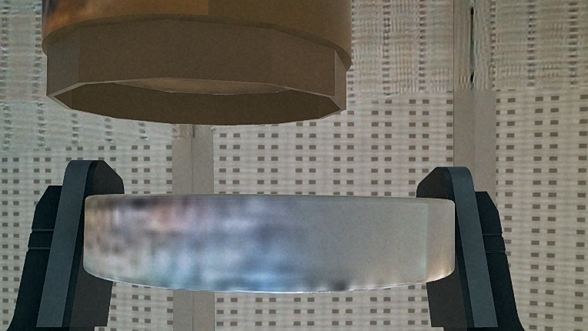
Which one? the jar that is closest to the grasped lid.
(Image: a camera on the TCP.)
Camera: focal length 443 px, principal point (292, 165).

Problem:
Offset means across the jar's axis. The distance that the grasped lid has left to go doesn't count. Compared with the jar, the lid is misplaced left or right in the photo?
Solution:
Right
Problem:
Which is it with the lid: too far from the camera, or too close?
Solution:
Too close to the camera, 14 mm.
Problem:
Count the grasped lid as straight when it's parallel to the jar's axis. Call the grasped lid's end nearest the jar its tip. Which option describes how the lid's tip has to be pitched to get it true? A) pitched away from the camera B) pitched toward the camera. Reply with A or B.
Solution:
B
